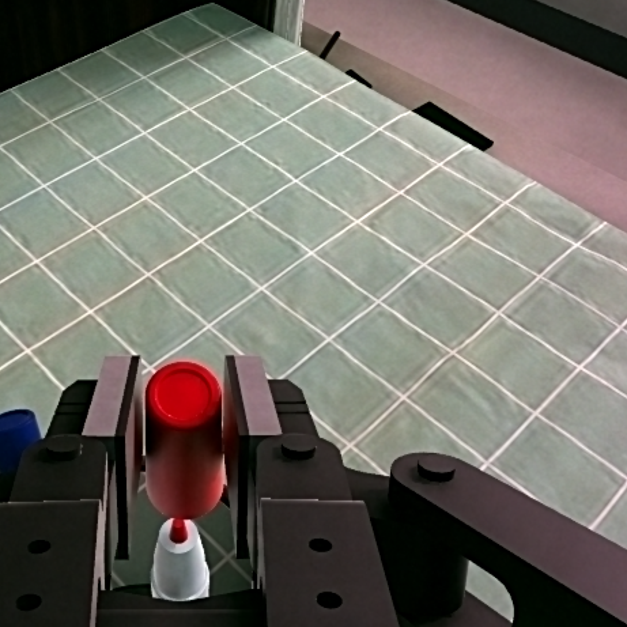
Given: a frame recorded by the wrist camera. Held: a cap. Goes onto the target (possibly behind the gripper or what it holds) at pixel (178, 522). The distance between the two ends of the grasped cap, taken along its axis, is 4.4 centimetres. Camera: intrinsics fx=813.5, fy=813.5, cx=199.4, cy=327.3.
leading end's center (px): (184, 482)
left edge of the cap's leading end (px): (145, 483)
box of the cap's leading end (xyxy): [145, 446, 223, 520]
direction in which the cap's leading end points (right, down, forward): [-0.01, 0.51, 0.86]
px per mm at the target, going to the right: 4.0
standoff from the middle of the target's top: 26.9 mm
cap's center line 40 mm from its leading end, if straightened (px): (183, 372)
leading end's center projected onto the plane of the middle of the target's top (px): (185, 537)
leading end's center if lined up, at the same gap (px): (177, 466)
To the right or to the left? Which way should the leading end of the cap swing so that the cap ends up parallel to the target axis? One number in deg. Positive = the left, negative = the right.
0.2
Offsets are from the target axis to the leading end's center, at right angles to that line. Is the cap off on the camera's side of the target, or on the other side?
the camera's side
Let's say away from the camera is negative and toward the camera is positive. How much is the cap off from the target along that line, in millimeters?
+4.1 mm
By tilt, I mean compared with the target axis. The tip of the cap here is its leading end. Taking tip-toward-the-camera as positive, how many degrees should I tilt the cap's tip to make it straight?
9.4 degrees
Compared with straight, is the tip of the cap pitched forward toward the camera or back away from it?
The tip is pitched back away from the camera.
